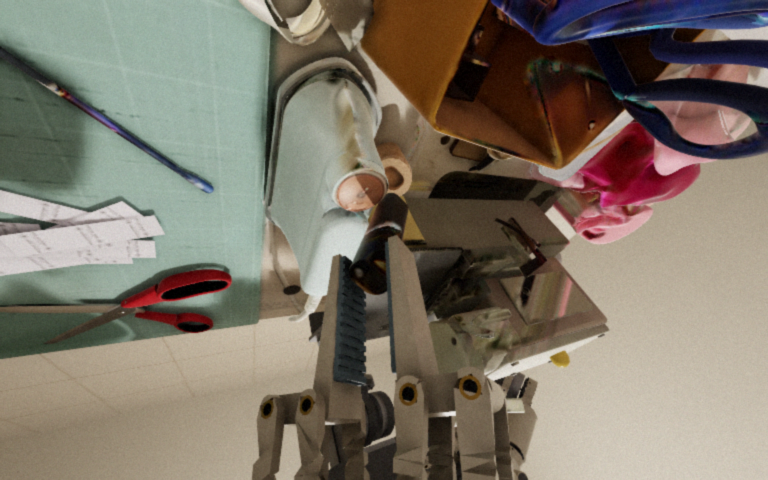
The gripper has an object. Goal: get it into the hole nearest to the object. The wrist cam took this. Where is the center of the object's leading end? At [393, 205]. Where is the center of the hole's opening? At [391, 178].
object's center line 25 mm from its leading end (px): [388, 223]
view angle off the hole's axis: 13°
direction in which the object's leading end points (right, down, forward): [0.17, -0.53, 0.83]
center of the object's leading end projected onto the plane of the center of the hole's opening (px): [398, 180]
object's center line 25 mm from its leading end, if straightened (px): [391, 218]
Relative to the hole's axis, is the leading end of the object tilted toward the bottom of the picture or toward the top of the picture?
up
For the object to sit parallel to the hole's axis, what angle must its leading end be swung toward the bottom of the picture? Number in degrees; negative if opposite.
+8
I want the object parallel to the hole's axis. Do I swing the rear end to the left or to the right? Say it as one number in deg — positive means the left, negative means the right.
-4
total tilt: 9°
